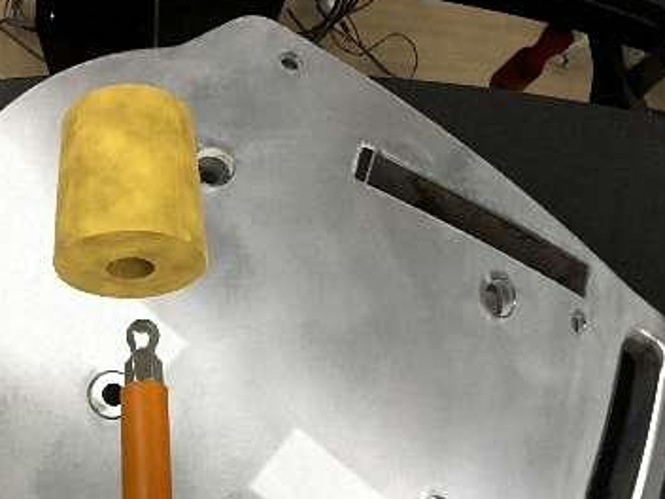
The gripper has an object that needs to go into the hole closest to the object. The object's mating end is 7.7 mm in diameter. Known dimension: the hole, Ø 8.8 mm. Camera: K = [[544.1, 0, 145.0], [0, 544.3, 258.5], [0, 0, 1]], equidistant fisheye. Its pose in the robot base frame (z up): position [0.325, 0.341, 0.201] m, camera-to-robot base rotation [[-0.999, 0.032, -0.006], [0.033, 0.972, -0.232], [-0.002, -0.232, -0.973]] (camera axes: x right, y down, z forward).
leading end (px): [142, 323]
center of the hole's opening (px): [130, 268]
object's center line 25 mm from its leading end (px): [146, 467]
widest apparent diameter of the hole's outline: 49 px
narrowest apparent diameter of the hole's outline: 22 px
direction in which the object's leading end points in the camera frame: [-0.03, -0.85, 0.53]
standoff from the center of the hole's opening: 10.3 mm
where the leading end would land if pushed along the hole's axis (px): [140, 269]
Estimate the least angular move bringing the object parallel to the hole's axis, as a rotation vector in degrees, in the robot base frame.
[-5, 0, 0]
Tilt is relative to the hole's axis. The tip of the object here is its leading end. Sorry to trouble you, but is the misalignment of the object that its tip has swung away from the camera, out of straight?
Yes
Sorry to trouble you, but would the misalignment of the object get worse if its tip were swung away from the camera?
Yes
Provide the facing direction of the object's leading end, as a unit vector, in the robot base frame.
[0.00, -0.95, -0.32]
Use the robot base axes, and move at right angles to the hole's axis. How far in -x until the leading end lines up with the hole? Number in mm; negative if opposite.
-1.9
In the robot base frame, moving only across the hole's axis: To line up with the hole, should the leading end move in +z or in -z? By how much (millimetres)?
+z, 0.4 mm
